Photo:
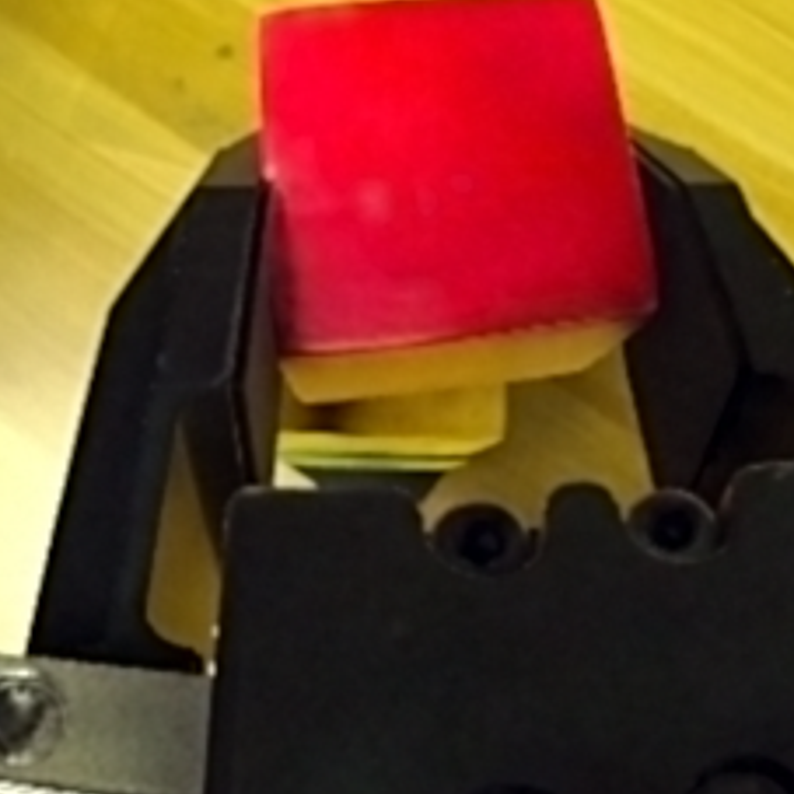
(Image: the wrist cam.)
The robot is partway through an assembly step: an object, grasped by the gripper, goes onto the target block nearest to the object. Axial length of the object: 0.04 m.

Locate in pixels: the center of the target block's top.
[373, 304]
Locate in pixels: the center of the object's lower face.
[427, 254]
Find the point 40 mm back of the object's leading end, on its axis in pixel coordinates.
[457, 155]
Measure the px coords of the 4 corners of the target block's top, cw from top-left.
[244, 173], [505, 181], [510, 440], [229, 434]
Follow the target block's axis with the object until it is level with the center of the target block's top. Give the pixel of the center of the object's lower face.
[426, 257]
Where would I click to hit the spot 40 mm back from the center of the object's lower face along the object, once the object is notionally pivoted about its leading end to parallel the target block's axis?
[463, 153]
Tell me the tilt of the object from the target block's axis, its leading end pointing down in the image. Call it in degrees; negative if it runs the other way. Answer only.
0
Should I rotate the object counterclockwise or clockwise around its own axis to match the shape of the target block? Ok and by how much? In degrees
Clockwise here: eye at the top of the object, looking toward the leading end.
Clockwise, 7 degrees
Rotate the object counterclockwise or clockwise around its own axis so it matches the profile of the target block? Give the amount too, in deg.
Clockwise, 7 degrees
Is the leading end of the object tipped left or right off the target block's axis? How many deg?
Right, 1 degree
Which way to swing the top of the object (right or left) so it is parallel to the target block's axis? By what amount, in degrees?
Right, 1 degree
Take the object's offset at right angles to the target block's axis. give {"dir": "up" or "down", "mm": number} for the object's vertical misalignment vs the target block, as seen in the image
{"dir": "up", "mm": 7}
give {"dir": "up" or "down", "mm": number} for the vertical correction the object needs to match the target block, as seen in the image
{"dir": "down", "mm": 7}
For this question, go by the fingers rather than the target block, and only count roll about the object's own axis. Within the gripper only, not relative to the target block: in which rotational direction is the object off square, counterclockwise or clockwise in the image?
Counterclockwise
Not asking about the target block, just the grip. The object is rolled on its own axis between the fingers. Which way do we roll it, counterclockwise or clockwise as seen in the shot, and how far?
Clockwise, 5°
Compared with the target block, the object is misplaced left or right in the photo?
Right
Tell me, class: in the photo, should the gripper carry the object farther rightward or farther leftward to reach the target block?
It should carry it farther leftward.
